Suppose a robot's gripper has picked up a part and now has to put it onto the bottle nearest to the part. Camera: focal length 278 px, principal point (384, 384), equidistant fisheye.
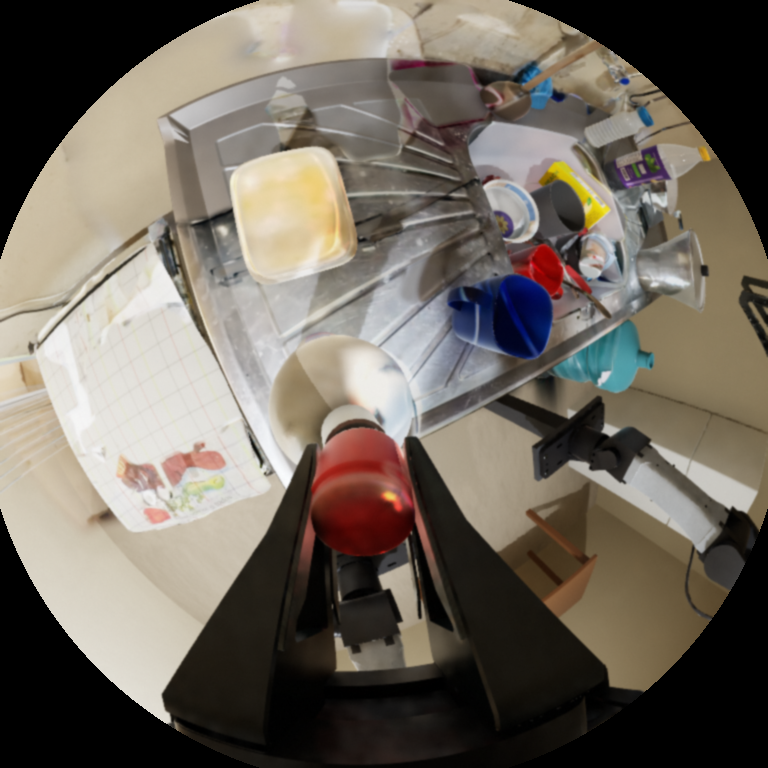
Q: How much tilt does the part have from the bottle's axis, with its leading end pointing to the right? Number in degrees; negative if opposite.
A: 10.2
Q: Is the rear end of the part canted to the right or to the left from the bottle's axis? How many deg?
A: Left, 10.2°
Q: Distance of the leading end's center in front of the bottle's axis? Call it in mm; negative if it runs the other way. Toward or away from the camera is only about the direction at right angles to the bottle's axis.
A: -3.4
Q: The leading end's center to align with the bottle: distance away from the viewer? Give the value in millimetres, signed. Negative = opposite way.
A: -3.4
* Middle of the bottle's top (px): (357, 449)
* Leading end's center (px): (361, 465)
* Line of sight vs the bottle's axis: 27.6°
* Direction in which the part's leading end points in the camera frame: [-0.08, -0.24, 0.97]
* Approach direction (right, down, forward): [-0.26, -0.21, 0.94]
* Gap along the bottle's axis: 5.0 mm
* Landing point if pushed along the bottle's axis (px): (359, 458)
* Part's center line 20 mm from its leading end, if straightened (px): (376, 500)
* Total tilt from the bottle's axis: 10.5°
